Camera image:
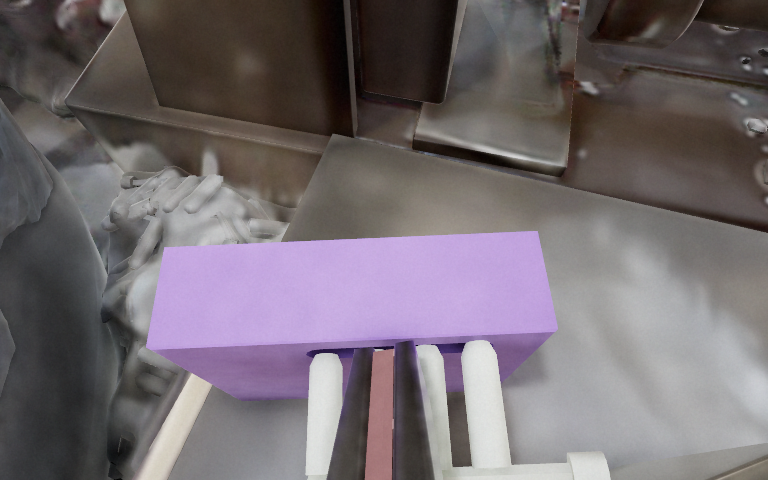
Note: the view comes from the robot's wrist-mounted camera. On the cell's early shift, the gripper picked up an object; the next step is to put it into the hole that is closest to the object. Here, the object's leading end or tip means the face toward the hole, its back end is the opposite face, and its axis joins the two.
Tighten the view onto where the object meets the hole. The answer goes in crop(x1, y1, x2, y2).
crop(250, 110, 620, 480)
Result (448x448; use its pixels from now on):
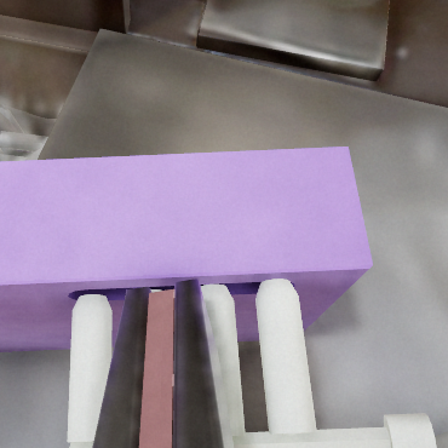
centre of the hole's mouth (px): [181, 291]
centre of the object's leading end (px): [181, 290]
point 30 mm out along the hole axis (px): [190, 445]
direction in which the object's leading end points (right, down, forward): [-0.03, -0.89, 0.45]

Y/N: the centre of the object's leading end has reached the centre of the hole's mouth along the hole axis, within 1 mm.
yes
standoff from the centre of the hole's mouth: 0.7 mm
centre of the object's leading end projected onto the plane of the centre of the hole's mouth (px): [181, 287]
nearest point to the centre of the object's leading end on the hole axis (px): [181, 294]

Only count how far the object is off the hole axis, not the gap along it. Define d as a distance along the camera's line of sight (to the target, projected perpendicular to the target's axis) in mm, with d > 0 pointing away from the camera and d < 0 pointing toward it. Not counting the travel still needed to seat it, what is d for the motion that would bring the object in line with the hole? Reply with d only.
3.7

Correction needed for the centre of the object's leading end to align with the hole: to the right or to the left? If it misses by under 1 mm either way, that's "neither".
neither

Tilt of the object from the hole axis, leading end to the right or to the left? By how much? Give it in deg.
0.6° right

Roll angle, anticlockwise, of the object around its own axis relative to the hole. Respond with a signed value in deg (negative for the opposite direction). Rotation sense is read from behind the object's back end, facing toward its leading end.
10.9
